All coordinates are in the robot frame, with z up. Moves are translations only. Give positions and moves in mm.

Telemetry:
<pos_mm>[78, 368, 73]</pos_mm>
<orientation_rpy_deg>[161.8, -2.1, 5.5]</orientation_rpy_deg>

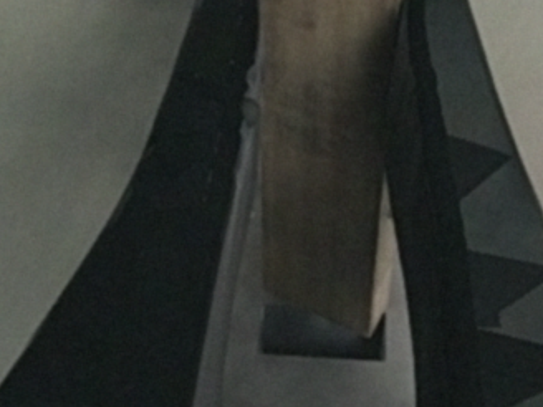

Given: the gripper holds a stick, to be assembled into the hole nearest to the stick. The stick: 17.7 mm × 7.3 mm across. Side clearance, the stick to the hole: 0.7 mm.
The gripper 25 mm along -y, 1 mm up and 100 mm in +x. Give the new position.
[178, 343, 74]
